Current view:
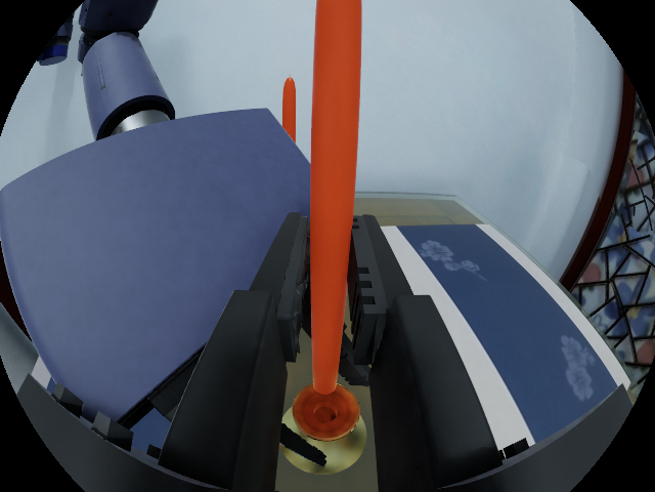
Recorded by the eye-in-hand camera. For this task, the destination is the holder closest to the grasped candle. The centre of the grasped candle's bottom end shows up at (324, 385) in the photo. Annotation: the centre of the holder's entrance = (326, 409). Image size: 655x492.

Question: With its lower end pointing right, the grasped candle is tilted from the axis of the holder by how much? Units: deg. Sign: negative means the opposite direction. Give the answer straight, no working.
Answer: 1
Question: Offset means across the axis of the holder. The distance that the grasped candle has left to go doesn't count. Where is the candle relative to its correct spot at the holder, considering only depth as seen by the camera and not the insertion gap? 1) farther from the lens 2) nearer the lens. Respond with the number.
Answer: 1
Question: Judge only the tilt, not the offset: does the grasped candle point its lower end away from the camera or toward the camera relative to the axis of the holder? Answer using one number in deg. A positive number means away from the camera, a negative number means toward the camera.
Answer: -3
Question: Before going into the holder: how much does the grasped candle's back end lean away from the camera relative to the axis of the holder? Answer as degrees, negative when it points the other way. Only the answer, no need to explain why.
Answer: 3
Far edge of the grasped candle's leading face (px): (325, 375)
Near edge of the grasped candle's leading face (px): (323, 395)
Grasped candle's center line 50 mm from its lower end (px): (327, 321)
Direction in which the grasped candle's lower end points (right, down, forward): [-0.03, 0.87, 0.50]
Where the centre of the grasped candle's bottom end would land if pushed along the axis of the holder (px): (324, 391)
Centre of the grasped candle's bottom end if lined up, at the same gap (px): (326, 404)
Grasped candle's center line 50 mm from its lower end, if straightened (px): (329, 328)
